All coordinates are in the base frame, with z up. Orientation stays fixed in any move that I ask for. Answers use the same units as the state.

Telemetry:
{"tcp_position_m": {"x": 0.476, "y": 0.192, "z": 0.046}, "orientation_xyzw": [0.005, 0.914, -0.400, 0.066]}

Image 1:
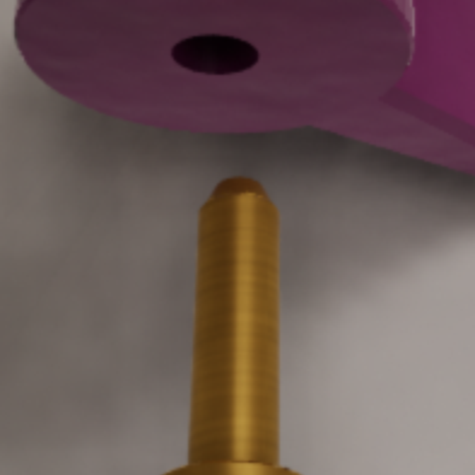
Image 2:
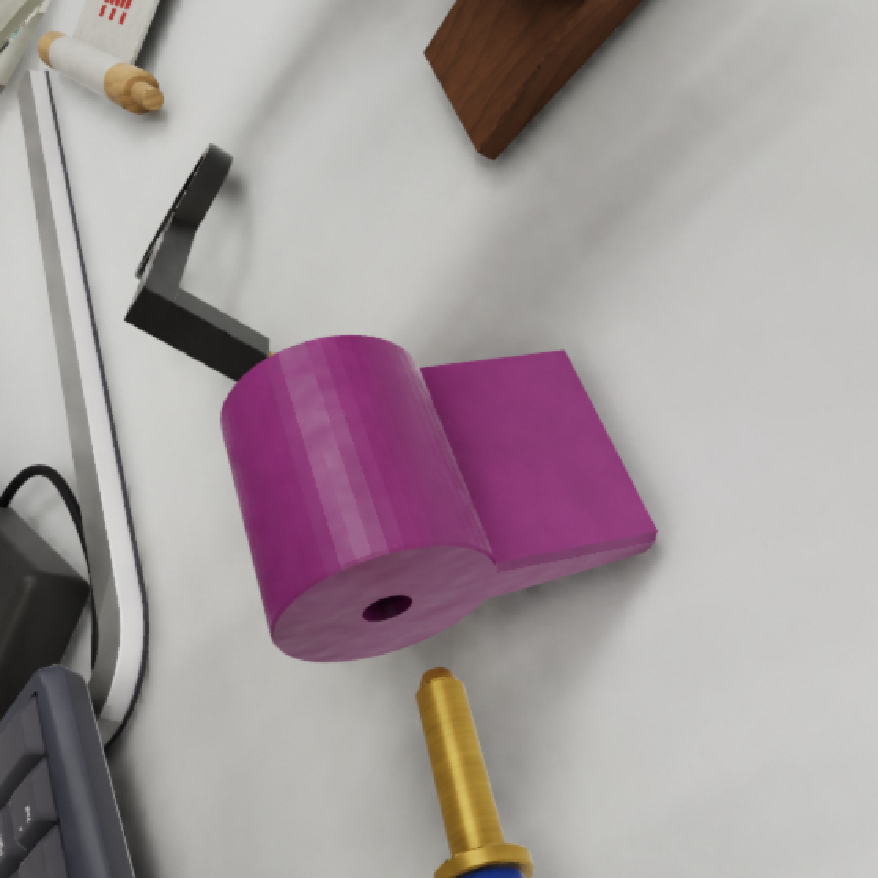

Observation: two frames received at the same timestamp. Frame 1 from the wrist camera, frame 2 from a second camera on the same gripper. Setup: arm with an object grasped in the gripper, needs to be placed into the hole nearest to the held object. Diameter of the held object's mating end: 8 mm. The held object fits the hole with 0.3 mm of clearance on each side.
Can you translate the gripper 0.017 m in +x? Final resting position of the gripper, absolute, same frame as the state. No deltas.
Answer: {"x": 0.493, "y": 0.192, "z": 0.046}
